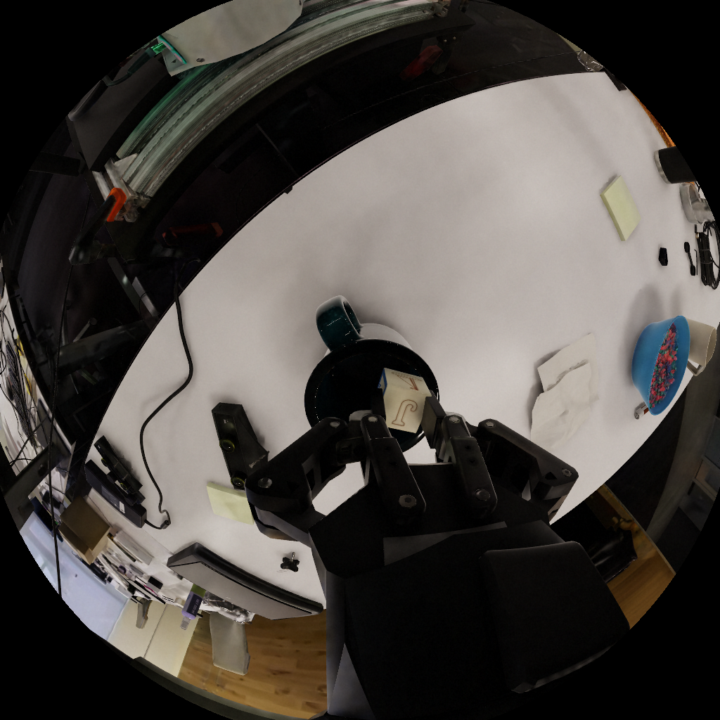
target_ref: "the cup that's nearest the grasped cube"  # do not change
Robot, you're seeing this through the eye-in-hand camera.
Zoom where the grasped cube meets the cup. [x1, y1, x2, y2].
[220, 230, 520, 530]
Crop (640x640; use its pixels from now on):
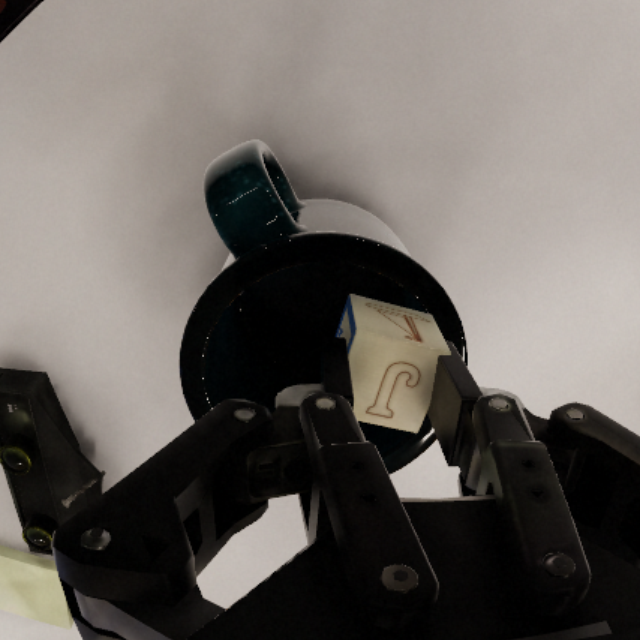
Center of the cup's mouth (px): (324, 378)
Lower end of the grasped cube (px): (377, 341)
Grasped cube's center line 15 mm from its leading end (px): (383, 362)
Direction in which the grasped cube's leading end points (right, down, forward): [0.02, -0.32, 0.95]
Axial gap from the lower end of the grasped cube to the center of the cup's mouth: 1 mm
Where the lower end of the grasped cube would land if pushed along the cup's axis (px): (377, 341)
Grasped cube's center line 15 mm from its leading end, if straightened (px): (383, 361)
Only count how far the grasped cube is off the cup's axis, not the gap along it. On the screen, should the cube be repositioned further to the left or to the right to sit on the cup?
It should be repositioned further to the left.
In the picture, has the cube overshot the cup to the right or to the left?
It has overshot to the right.
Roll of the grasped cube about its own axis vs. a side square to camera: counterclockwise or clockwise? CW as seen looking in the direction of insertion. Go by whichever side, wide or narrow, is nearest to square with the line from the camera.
Clockwise
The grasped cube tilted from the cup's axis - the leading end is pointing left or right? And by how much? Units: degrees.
1° right
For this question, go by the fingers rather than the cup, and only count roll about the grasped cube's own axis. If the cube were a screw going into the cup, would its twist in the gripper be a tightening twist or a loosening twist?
It would be a tightening twist of 13 degrees.
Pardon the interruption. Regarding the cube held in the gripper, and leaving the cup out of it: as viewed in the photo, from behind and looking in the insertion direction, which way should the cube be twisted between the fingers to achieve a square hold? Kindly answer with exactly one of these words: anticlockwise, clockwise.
anticlockwise
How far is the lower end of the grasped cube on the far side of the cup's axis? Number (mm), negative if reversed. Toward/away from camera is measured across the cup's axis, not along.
-11
